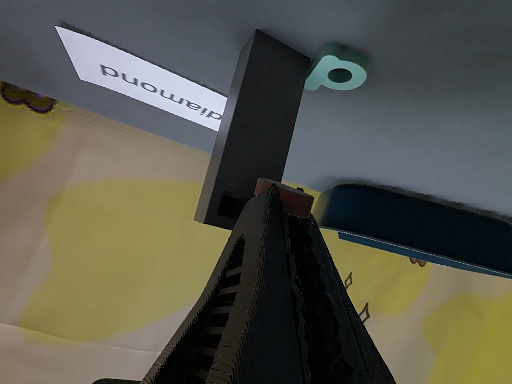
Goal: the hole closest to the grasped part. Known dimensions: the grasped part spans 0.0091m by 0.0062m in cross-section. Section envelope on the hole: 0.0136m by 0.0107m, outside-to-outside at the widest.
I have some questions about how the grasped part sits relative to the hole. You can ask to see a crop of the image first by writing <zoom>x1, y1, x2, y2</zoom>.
<zoom>180, 120, 340, 280</zoom>
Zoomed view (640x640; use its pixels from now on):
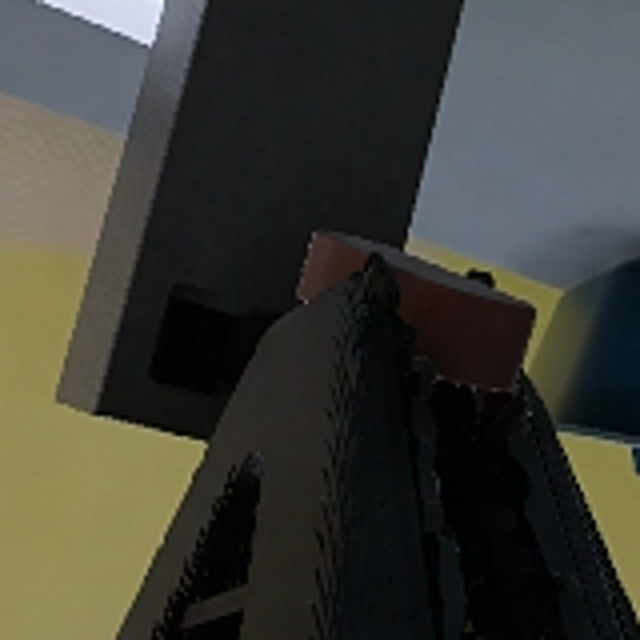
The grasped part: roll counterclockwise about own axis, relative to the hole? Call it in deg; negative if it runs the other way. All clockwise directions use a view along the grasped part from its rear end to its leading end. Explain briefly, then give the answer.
Across its leading end, its midline runs from (328, 300) to (346, 234)
Matched to the hole, that would run from (326, 299) to (348, 235)
So it's rolled about 4° counterclockwise
So: 4
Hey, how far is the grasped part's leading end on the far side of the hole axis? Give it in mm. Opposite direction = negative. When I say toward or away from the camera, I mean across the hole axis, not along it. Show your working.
Leading end at (337, 267), hole at (219, 345)
Gap along the axis ≈ 20.9 mm
Pushed straight in, it lands at (254, 275)
Its miss has a component of 36.1 px away from the camera
Scale that way ≈ 8.81 px/mm
Offset = 36.1 / 8.81 = 4.1 mm
So: 4.1
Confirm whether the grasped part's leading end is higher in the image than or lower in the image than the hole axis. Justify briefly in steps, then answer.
Leading end at (337, 267), hole at (219, 345)
Gap along the axis ≈ 20.9 mm
Pushed straight in, it lands at (254, 275)
Its miss has a component of 69.7 px up in the image
Scale that way ≈ 9.36 px/mm
Offset = 69.7 / 9.36 = 7.4 mm
So: Higher
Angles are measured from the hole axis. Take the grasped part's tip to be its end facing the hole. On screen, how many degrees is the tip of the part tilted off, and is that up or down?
13°, up
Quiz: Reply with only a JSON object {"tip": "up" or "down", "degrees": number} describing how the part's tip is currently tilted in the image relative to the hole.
{"tip": "up", "degrees": 13}
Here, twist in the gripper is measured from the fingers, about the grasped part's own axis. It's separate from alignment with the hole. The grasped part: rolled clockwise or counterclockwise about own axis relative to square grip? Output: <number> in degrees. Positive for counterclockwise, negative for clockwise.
7
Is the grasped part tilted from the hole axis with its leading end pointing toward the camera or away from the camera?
Away
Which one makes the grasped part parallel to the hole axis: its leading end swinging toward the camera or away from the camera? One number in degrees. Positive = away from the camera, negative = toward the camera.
-4
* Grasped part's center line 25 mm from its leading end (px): (464, 331)
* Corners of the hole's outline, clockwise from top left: (173, 279), (288, 314), (264, 409), (146, 379)
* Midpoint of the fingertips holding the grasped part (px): (385, 316)
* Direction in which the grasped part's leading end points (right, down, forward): [-0.33, -0.20, 0.92]
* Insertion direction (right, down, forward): [-0.40, 0.02, 0.92]
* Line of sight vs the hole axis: 19°
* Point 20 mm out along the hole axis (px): (293, 350)
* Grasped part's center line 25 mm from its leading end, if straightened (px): (489, 252)
